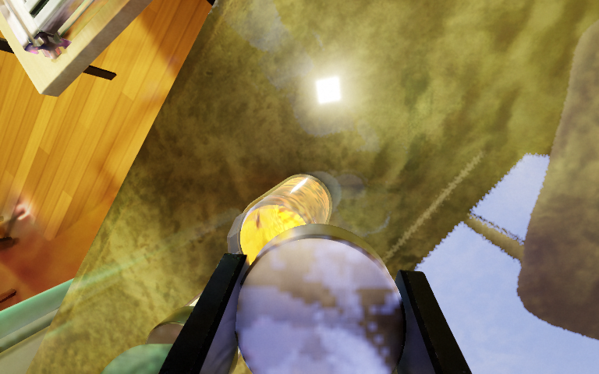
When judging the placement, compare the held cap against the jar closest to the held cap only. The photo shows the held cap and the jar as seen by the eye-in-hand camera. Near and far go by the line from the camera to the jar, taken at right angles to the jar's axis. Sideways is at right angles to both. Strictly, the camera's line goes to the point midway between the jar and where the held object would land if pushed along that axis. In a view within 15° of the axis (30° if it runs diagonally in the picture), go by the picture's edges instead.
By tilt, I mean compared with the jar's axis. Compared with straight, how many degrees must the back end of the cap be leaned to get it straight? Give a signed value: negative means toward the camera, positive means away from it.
+9.7°

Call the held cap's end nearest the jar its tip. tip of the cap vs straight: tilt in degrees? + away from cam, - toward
+9.7°

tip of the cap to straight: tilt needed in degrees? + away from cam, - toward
-9.7°

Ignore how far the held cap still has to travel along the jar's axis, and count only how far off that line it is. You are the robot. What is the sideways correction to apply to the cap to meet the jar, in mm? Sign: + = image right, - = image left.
-23.4 mm

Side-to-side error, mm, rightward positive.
23.4 mm
